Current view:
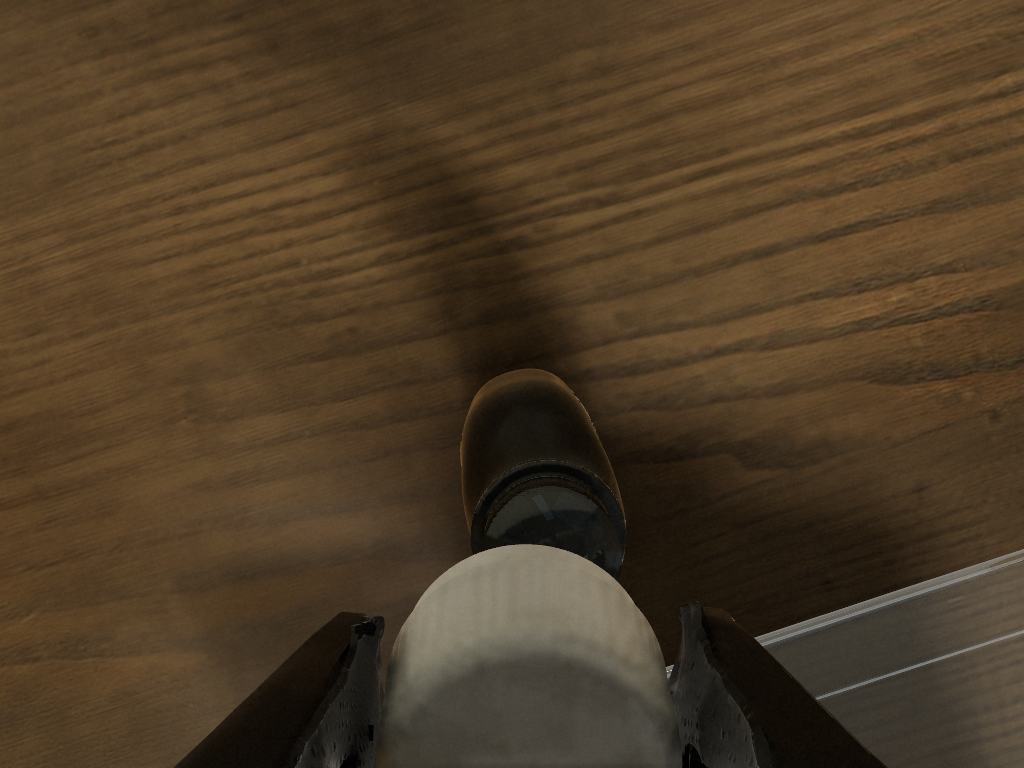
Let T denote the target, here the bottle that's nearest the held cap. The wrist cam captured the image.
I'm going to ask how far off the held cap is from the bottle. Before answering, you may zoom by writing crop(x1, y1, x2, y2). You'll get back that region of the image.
crop(260, 228, 800, 768)
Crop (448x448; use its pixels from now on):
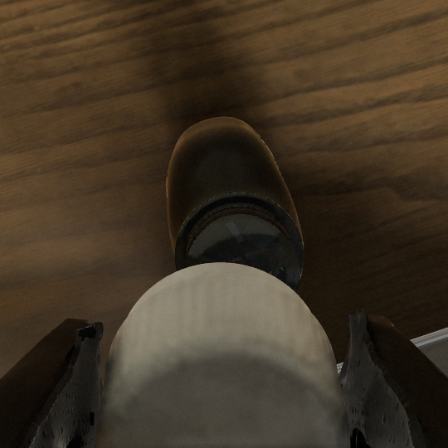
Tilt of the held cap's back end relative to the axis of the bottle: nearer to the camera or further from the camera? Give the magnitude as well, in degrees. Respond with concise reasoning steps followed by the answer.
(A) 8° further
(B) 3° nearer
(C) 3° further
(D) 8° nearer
If it were straight, the held cap would be seen about 22° from end-on
It's seen about 30° from end-on
Its back end leans 30 - 22 = 8° further from the camera, so its leading end points nearer to the camera
Final answer: A
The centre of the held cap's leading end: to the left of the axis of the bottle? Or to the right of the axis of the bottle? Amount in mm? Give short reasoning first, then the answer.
Leading end at [220, 356], bottle at [242, 275]
Gap along the axis ≈ 46.3 mm
Pushed straight on, it lands at [217, 267]
Its miss has a component of 24.0 px to the left
Scale that way ≈ 4.86 px/mm
Offset = 24.0 / 4.86 = 4.9 mm
Final answer: Left, 4.9 mm
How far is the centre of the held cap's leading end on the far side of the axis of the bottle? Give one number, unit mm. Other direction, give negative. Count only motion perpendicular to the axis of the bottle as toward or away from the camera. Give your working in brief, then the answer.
Leading end at [220, 356], bottle at [242, 275]
Gap along the axis ≈ 46.3 mm
Pushed straight on, it lands at [217, 267]
Its miss has a component of 10.3 px nearer to the camera
Scale that way ≈ 4.76 px/mm
Offset = 10.3 / 4.76 = 2.2 mm
Final answer: -2.2
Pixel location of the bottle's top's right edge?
[300, 269]
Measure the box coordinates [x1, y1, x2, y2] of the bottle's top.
[183, 218, 301, 331]
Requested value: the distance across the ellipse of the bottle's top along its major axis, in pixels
118 px
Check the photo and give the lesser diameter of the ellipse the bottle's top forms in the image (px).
113 px
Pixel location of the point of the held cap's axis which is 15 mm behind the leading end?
[222, 421]
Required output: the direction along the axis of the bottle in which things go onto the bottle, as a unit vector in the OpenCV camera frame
[0.00, -0.08, 1.00]
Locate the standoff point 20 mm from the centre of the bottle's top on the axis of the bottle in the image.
[247, 307]
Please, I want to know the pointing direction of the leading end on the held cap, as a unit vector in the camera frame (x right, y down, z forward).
[0.00, -0.22, 0.98]
